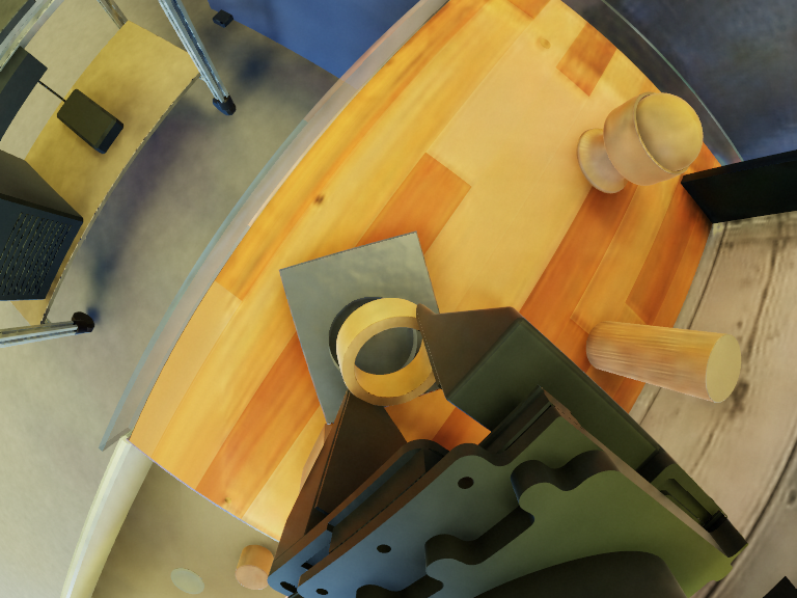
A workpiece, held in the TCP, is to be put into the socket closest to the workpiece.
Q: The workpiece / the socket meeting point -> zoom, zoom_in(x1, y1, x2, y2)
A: zoom_in(280, 240, 450, 410)
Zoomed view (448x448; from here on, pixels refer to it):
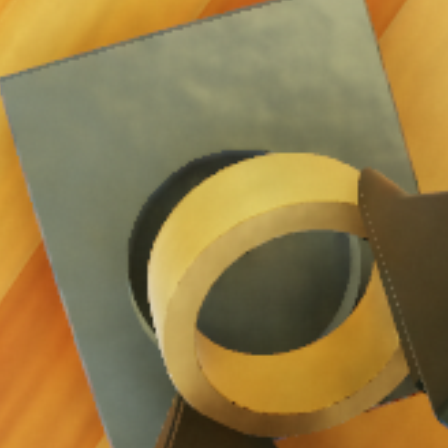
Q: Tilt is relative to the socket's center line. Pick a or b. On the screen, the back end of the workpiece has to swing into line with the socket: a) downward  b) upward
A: b
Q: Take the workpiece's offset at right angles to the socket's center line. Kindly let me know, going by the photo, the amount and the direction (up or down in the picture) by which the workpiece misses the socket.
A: Up, 2.0 mm
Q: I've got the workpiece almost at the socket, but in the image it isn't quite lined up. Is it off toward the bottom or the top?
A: top
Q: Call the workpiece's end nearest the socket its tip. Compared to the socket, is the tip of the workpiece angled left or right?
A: Left.
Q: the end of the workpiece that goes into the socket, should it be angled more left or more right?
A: right
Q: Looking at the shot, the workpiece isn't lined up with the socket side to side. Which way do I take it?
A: Left
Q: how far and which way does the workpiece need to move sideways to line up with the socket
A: 3.1 mm left
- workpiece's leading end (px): (277, 272)
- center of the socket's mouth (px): (244, 267)
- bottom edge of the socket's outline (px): (245, 382)
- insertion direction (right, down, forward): [-0.15, -0.02, 0.99]
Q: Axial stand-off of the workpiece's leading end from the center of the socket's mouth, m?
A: Can't tell exactly from nearly end-on: probably 0.0110 to 0.0300 m. A side view would settle it.
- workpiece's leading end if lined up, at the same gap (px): (257, 285)
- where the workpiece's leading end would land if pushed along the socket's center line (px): (262, 255)
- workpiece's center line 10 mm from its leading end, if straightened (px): (286, 281)
